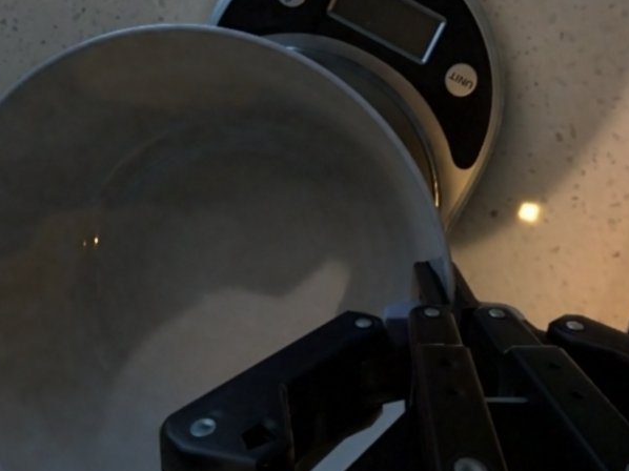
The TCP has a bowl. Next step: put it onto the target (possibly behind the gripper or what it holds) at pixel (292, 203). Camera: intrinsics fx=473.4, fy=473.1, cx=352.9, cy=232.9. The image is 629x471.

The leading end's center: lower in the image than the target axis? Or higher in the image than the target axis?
Lower
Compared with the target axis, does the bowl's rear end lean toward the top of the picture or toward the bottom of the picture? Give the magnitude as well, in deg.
10° up
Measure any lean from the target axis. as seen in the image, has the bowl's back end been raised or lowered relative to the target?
it's been raised.
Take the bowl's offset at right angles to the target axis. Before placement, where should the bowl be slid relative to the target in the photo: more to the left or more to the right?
It should be slid more to the right.
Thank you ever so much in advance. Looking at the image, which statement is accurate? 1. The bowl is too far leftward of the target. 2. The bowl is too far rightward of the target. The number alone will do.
1
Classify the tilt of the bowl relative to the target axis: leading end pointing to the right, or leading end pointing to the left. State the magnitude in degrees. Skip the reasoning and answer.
1° right
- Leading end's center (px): [244, 274]
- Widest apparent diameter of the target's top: 298 px
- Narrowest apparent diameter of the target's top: 285 px
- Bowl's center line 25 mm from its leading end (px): [225, 283]
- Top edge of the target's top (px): [287, 46]
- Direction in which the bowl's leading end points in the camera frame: [0.09, -0.07, 0.99]
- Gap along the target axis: 0.0177 m
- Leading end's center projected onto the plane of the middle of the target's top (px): [255, 262]
